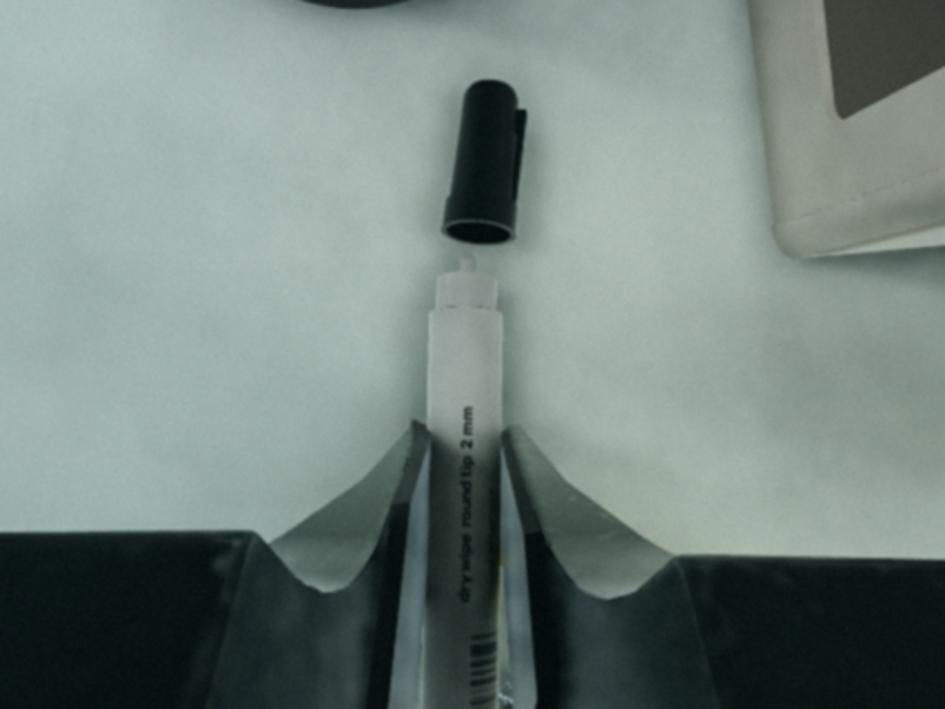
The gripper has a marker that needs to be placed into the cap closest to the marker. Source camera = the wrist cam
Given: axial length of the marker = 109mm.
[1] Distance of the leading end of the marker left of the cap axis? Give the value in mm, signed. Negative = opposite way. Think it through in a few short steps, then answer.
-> Leading end at [468, 255], cap at [478, 233]
Gap along the axis ≈ 5.2 mm
Pushed straight in, it lands at [470, 232]
Its miss has a component of 8.1 px left
Scale that way ≈ 4.59 px/mm
Offset = 8.1 / 4.59 = 1.8 mm
Answer: 1.8
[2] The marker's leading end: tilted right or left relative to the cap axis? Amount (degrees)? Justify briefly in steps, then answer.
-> Leading end at [468, 255]
50 mm back along its center line: [464, 490]
If it were straight, that would be at [446, 489]
The difference has a component of 17.9 px right
At about 4.86 px/mm, that's 17.9 / 4.86 = 3.7 mm
Its back end leans asin(3.7 / 50) = 4° that way, so its leading end points left
Answer: 4° left
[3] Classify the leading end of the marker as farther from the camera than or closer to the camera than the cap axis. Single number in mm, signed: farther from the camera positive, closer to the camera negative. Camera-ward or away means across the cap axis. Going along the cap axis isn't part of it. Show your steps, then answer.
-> Leading end at [468, 255], cap at [478, 233]
Gap along the axis ≈ 5.2 mm
Pushed straight in, it lands at [470, 232]
Its miss has a component of 0.2 px farther from the camera
Scale that way ≈ 1.51 px/mm
Offset = 0.2 / 1.51 = 0.1 mm
Answer: 0.1
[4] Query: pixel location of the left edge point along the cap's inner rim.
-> [446, 230]
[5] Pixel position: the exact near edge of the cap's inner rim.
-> [479, 222]
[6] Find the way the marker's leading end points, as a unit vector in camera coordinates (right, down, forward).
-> [0.02, -0.99, 0.16]
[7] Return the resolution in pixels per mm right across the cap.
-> 4.6
